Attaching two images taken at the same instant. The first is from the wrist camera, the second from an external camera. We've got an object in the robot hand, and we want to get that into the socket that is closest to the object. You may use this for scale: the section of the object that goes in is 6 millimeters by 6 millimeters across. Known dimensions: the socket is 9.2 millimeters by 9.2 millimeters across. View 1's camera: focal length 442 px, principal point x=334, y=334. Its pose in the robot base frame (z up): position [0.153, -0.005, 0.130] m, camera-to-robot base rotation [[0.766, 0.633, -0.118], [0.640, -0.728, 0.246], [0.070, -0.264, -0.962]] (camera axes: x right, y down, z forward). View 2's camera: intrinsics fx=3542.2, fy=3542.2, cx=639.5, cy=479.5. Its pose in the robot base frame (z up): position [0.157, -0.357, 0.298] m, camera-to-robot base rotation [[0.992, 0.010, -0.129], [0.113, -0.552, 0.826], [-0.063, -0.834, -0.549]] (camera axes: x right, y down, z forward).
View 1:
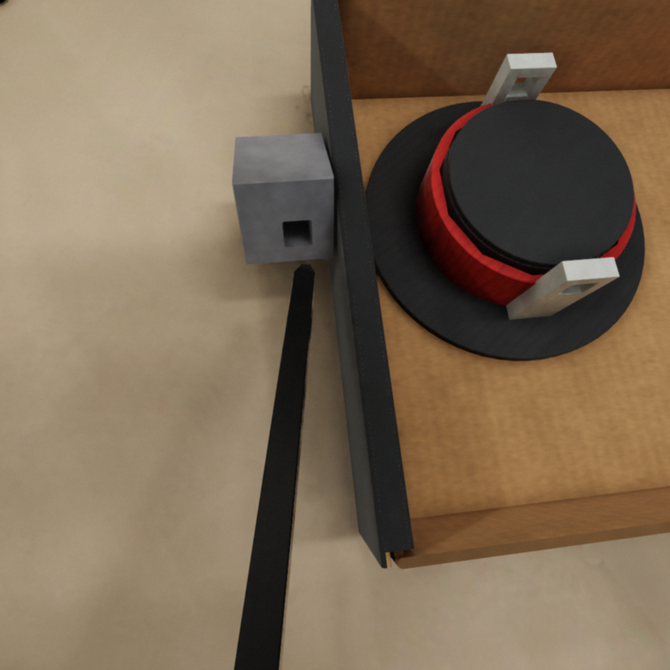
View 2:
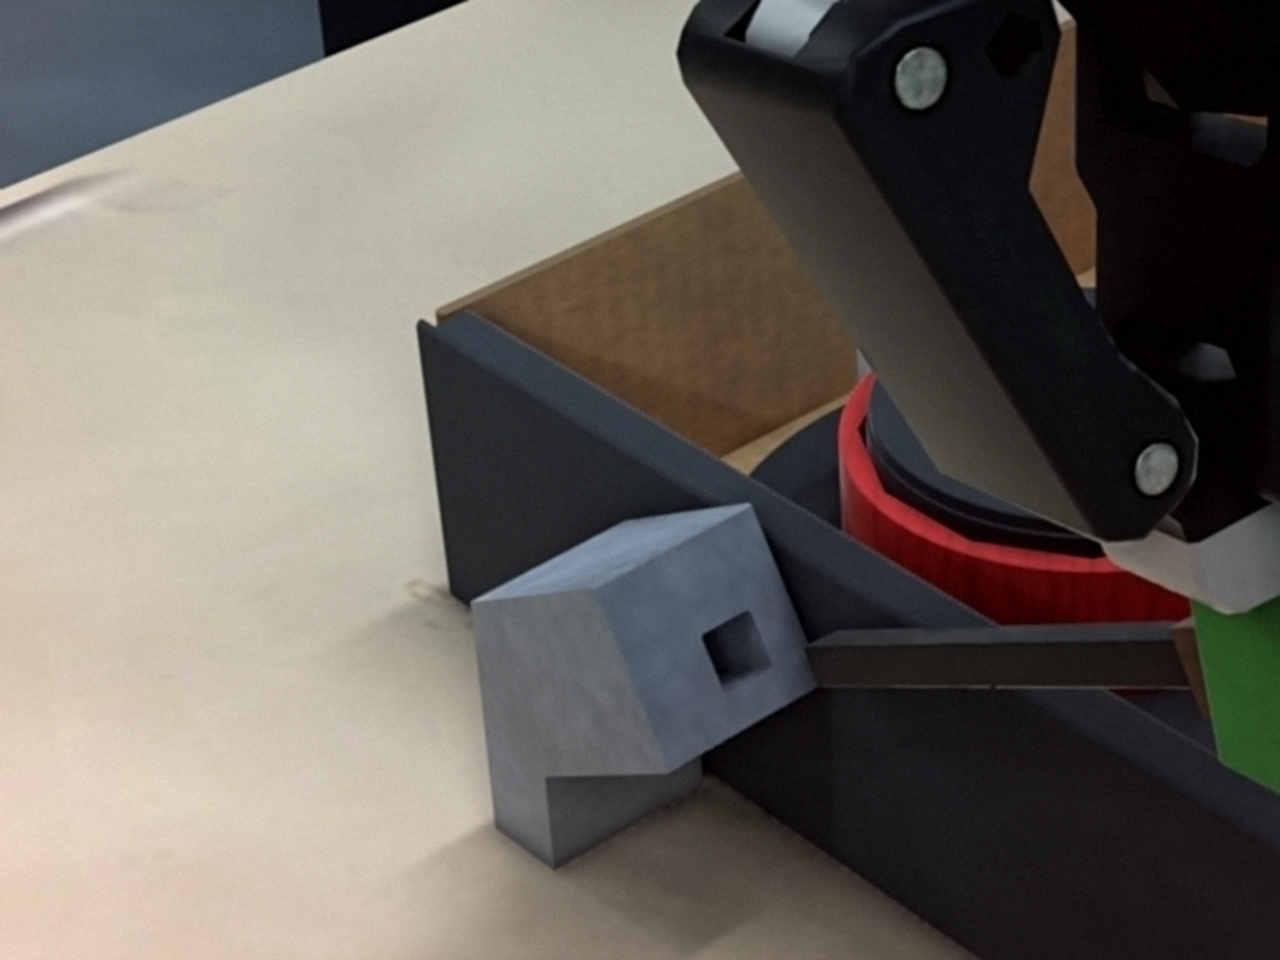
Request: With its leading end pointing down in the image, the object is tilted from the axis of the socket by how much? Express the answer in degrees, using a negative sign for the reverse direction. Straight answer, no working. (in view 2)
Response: -1

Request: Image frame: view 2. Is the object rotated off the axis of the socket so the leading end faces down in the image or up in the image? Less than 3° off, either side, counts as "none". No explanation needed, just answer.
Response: none

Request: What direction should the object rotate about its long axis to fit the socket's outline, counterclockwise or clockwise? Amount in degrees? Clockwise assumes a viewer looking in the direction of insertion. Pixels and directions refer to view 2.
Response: Counterclockwise, 2°

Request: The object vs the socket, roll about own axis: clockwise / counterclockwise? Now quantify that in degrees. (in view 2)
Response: Clockwise, 2°

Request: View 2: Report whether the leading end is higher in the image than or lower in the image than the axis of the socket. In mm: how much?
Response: Lower, 1.8 mm

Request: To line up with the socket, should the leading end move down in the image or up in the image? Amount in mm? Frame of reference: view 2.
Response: Up, 1.8 mm

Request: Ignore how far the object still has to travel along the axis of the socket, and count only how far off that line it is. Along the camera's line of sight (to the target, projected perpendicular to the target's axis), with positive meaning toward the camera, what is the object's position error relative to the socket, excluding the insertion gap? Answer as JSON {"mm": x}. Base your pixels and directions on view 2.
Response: {"mm": -2.0}

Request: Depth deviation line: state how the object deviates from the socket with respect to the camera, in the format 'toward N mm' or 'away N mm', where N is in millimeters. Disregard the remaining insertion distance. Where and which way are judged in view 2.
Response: away 2.0 mm

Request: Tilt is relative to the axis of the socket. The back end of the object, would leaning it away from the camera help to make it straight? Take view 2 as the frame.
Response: Yes

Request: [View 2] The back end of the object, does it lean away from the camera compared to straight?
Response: No
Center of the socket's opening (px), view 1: x=297, y=233
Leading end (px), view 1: x=305, y=267
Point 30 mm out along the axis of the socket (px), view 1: x=305, y=292
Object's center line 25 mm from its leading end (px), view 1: x=299, y=323
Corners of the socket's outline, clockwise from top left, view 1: x=282, y=221, x=311, y=219, x=312, y=245, x=284, y=247
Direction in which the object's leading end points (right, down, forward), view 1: [0.02, -0.68, 0.73]
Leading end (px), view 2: x=810, y=658
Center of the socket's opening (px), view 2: x=737, y=651
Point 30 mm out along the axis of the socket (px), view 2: x=858, y=641
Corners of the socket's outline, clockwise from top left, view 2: x=700, y=635, x=749, y=608, x=773, y=667, x=724, y=694
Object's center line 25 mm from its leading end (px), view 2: x=892, y=657
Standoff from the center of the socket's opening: 15.3 mm
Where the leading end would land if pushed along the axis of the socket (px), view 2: x=749, y=663
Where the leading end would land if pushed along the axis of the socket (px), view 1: x=301, y=240
